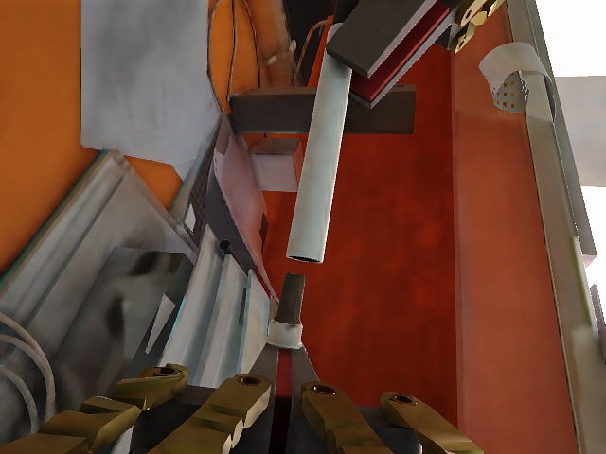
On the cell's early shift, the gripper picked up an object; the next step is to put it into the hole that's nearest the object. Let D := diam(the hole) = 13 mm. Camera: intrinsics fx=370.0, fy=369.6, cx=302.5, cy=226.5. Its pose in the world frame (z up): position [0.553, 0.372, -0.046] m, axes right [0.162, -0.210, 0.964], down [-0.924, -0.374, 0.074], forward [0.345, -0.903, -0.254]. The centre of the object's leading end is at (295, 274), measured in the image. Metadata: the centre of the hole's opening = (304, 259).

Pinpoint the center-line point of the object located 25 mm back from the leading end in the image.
(284, 337)
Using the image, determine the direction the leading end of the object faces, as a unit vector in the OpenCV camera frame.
[0.17, -0.98, 0.07]
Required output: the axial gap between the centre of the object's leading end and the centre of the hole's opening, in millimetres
6 mm
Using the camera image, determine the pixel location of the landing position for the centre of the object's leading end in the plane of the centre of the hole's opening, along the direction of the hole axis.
(298, 258)
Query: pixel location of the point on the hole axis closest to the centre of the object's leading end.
(301, 275)
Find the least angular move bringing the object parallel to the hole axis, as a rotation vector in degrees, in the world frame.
[0, 3, -8]
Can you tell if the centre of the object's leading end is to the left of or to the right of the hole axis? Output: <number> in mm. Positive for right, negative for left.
-2
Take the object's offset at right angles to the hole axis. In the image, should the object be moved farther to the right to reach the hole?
Yes
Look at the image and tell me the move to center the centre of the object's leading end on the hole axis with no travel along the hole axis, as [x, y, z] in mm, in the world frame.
[0.0, -0.8, 2.3]
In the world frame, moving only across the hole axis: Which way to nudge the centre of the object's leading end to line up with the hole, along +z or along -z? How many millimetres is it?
+z, 2 mm
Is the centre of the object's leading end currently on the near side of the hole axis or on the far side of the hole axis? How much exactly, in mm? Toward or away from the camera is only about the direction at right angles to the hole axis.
Can't tell exactly from this view: probably between 6 mm to the near side and 7 mm to the far side. A closer look or another angle would help.
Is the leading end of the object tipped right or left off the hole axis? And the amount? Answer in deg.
right, 1°
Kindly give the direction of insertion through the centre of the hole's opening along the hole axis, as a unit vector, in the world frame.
[0.99, 0.14, 0.03]
